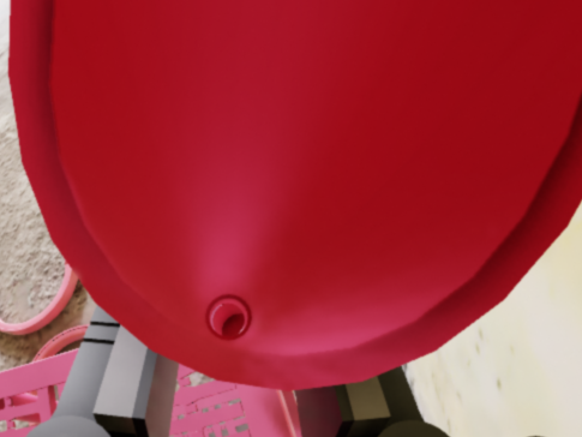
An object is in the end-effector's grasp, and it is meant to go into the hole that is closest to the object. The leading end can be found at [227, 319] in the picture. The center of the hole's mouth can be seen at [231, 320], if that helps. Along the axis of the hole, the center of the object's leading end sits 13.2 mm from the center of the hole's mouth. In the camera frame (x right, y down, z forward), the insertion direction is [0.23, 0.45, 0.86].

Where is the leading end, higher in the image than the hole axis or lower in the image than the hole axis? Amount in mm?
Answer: 4.0 mm lower

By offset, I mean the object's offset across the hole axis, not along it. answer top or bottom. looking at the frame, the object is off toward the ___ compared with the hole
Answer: bottom

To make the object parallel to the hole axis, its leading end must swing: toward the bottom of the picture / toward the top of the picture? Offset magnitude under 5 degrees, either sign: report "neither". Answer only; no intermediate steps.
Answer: Down

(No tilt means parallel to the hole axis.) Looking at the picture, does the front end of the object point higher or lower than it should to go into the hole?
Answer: higher

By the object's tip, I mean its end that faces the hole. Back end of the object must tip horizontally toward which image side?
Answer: Left

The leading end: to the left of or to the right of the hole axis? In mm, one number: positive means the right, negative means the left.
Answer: 1.1

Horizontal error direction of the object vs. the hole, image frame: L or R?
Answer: R
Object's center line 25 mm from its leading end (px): [228, 317]
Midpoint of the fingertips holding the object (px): [237, 321]
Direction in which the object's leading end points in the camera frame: [-0.01, 0.23, 0.97]
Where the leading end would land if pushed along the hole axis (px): [232, 326]
